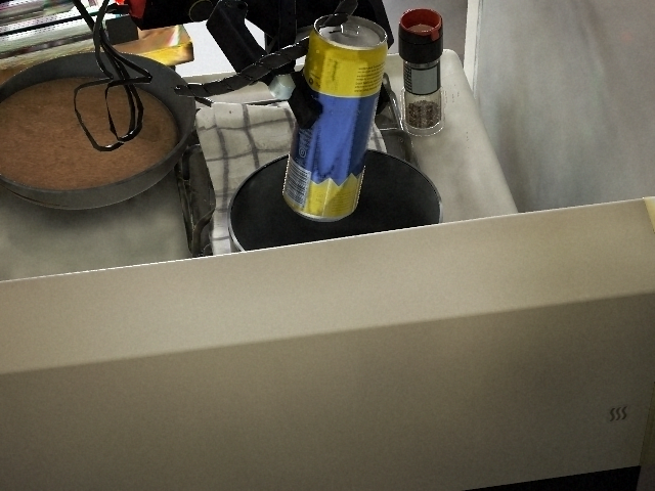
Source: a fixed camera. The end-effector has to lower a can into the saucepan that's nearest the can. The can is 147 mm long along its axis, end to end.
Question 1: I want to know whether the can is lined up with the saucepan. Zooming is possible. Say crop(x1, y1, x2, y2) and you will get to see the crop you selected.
crop(140, 0, 530, 390)
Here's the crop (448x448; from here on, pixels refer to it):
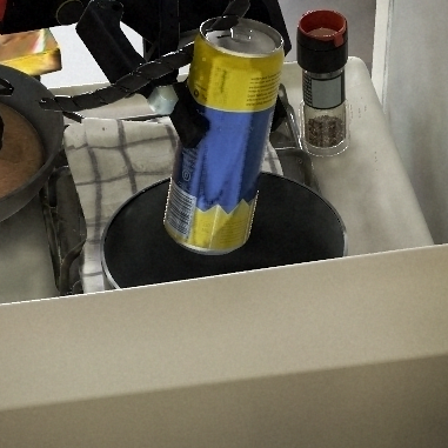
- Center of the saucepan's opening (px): (223, 242)
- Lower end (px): (205, 236)
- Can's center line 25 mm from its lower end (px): (211, 204)
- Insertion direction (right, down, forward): [0.02, 0.74, 0.67]
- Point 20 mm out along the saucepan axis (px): (223, 219)
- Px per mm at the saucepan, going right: 1.5
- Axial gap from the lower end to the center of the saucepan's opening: 5.4 mm
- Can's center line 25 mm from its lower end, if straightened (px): (204, 207)
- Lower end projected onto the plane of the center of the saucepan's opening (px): (205, 242)
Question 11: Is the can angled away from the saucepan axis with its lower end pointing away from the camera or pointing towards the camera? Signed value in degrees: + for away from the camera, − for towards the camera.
-9
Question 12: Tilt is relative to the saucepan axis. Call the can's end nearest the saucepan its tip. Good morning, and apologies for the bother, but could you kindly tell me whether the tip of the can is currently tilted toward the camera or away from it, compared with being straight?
Toward
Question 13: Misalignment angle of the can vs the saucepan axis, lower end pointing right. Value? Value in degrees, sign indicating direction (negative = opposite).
-10
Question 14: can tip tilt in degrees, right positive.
-10
